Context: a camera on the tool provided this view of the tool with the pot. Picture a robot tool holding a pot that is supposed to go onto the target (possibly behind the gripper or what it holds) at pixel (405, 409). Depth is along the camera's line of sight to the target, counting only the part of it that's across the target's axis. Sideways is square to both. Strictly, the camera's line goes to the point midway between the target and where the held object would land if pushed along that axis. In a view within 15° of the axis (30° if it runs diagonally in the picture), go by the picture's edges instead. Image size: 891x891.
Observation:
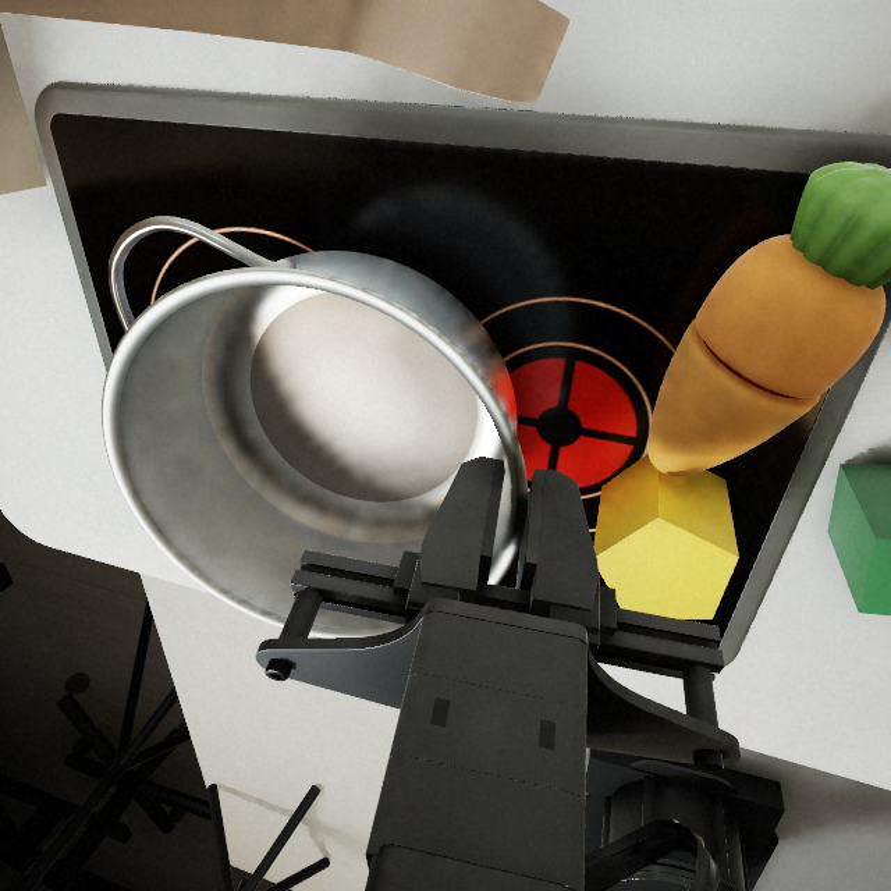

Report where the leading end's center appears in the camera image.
(361, 406)

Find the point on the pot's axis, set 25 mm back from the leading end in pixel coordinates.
(338, 441)

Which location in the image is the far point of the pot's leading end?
(295, 488)

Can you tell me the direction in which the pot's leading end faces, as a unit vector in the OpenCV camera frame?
[0.17, -0.50, 0.85]

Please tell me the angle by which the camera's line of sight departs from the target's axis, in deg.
35

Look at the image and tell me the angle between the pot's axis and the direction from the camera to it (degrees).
32

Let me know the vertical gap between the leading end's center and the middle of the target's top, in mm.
13

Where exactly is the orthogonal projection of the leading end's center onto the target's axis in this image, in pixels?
(392, 425)

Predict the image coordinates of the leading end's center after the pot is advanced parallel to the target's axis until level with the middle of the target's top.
(375, 390)

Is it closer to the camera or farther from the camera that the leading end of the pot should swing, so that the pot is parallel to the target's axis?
closer

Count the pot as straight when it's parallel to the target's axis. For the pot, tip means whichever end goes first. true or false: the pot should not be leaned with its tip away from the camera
true

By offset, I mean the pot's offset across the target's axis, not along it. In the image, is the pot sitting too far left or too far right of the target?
Left

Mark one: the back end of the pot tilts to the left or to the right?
right

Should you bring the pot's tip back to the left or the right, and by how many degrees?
The right, 5°
